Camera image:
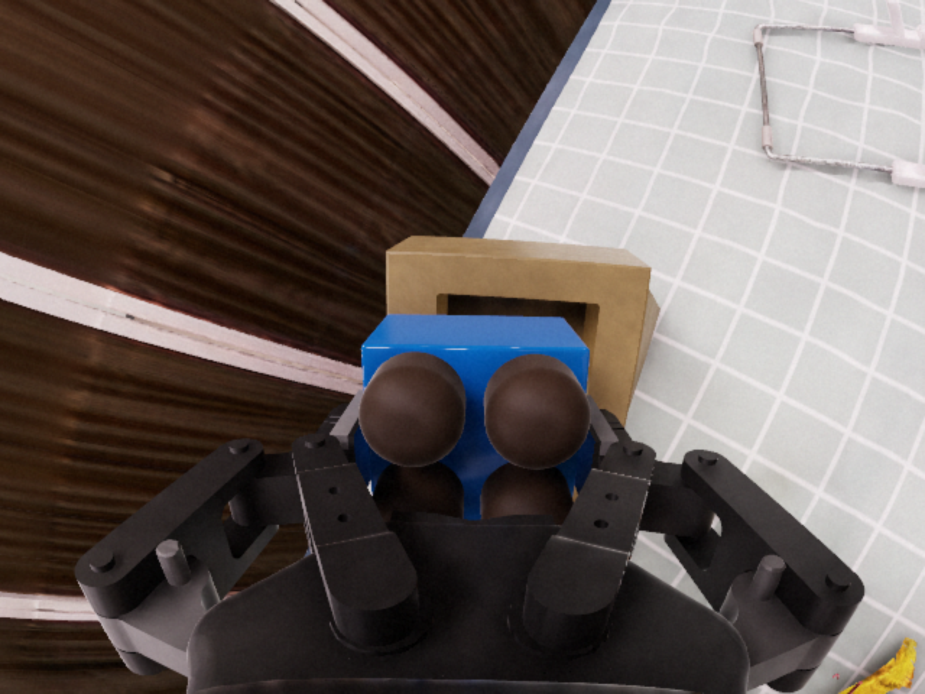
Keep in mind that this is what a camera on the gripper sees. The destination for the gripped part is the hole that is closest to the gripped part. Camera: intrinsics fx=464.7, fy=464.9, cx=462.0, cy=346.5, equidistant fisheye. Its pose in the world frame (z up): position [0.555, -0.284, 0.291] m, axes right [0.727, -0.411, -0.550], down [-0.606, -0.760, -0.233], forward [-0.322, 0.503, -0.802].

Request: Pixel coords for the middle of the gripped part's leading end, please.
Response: (474, 399)
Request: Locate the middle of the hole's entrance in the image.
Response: (513, 373)
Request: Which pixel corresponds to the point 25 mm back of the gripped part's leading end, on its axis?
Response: (473, 430)
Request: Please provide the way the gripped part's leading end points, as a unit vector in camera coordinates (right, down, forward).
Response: [0.03, -0.28, 0.96]
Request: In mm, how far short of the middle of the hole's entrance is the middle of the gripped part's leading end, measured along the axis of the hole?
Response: 23.2 mm
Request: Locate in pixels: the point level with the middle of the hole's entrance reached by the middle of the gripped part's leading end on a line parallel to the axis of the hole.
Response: (479, 372)
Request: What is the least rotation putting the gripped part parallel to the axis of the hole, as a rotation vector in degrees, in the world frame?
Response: [0, -5, -5]
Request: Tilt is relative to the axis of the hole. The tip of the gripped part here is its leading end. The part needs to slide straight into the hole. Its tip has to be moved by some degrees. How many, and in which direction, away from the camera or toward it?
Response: 5.2 degrees, toward the camera.
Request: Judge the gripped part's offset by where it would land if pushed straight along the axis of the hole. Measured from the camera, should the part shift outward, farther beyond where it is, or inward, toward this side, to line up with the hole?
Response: Inward
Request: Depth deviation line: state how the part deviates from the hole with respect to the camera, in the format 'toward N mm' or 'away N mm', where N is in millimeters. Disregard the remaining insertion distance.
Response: away 1.3 mm
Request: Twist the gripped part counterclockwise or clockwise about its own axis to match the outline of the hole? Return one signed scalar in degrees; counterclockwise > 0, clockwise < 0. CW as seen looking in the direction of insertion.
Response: -1.3
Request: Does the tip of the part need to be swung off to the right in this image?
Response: Yes.
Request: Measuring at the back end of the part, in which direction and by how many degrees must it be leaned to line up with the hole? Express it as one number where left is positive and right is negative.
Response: +4.7°
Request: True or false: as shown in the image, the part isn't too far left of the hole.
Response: False
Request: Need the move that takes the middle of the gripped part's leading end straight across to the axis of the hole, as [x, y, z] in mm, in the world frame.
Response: [10.3, -6.6, -6.3]
